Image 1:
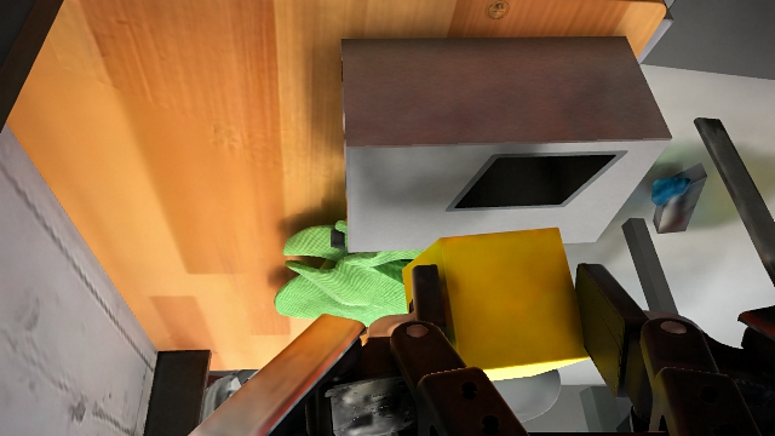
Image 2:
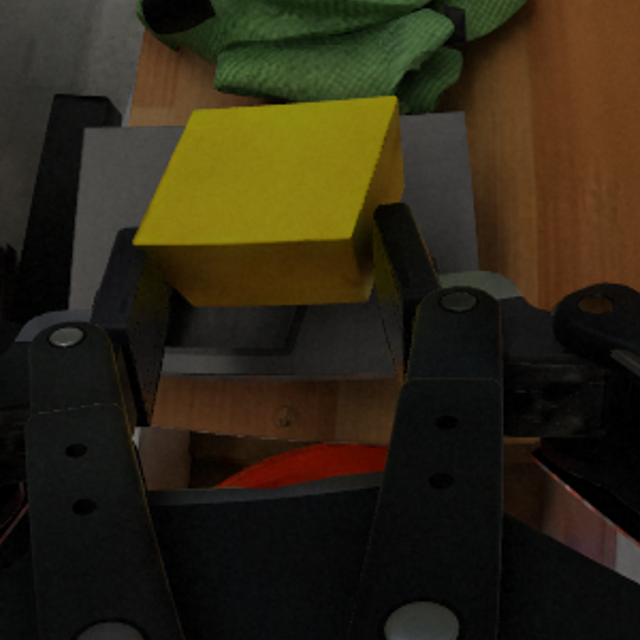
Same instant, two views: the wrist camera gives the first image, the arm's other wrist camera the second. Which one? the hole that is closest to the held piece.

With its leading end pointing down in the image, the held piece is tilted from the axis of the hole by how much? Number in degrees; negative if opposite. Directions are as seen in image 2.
7.9
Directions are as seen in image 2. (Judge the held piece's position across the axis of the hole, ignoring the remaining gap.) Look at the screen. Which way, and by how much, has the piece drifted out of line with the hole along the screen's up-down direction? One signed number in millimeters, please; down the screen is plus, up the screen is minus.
-6.9 mm
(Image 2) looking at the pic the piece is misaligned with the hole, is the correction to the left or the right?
to the left
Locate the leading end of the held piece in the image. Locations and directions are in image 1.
(476, 249)
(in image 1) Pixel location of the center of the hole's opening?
(531, 182)
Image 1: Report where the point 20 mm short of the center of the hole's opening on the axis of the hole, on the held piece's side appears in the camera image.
(544, 232)
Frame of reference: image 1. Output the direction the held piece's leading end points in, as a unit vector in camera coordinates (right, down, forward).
[-0.12, -0.91, 0.40]
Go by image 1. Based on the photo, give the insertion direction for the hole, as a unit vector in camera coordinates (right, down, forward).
[-0.08, -0.84, 0.53]
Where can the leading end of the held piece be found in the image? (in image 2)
(299, 247)
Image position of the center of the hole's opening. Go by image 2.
(221, 291)
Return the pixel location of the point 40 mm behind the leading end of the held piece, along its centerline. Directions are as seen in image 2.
(265, 174)
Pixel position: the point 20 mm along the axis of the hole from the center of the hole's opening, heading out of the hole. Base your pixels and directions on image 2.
(204, 278)
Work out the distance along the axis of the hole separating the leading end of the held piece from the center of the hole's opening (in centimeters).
2.14 cm
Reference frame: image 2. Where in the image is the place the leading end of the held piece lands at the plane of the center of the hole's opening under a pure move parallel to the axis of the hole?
(308, 263)
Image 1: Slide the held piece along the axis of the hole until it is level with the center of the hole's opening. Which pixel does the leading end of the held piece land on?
(466, 196)
